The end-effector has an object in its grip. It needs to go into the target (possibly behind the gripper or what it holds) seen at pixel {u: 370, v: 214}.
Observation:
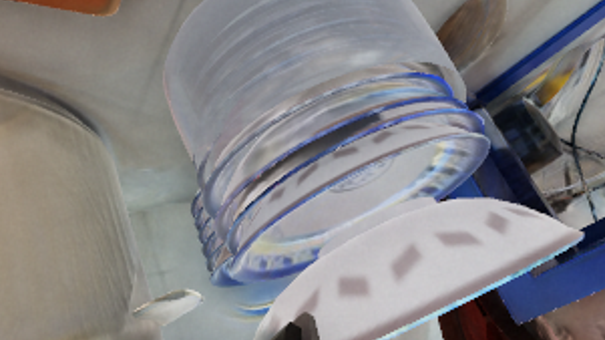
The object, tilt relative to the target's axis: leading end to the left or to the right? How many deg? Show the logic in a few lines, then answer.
Leading end at [377, 228]
30 mm back along its center line: [401, 279]
If it were straight, that would be at [402, 279]
The difference has a component of 1.0 px to the left
At about 1.9 px/mm, that's 1.0 / 1.9 = 0.5 mm
Its tail end leans asin(0.5 / 30) = 1° that way, so its leading end points to the right
Final answer: 1 deg right

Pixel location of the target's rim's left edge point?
[252, 274]

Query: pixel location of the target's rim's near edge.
[351, 177]

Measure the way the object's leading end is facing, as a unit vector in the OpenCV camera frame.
[-0.42, -0.85, 0.32]

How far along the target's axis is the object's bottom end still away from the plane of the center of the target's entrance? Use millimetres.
16.0 mm

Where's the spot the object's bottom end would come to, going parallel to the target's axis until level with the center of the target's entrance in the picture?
[365, 203]

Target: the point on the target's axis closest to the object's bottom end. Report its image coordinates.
[381, 236]
